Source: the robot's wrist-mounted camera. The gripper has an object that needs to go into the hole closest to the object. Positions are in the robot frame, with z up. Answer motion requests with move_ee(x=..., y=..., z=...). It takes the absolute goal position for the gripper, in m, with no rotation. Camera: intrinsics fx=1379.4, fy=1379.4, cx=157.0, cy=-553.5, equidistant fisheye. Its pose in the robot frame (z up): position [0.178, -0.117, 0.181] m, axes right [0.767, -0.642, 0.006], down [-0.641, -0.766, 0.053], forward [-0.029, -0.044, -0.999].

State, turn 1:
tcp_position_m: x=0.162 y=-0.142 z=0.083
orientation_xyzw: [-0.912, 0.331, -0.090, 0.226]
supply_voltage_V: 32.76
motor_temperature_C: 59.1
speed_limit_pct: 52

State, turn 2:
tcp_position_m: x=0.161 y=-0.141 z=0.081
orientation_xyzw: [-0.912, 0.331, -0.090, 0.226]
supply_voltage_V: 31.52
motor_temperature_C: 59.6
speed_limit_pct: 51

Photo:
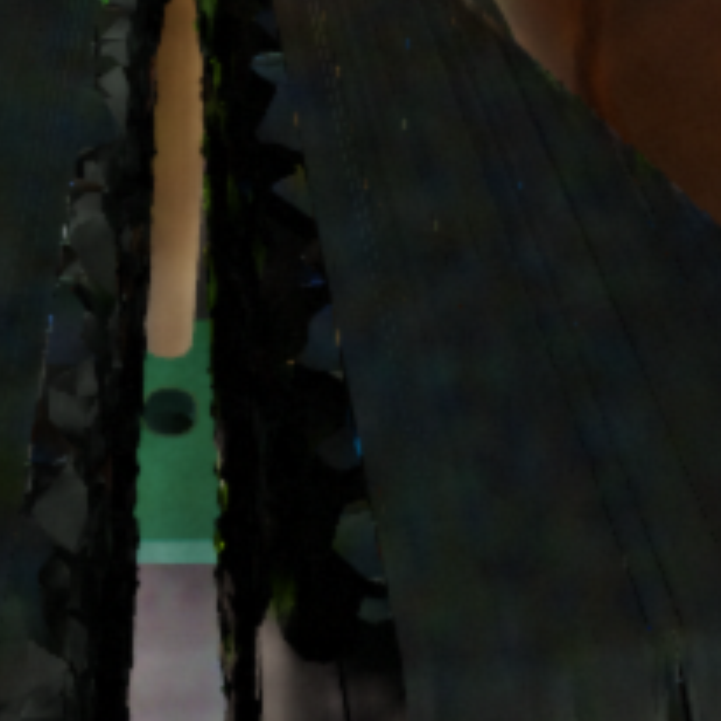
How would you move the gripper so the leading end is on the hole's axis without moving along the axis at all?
move_ee(x=0.160, y=-0.143, z=0.084)
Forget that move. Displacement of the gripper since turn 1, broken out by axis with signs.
x=-0.001 y=0.001 z=-0.002
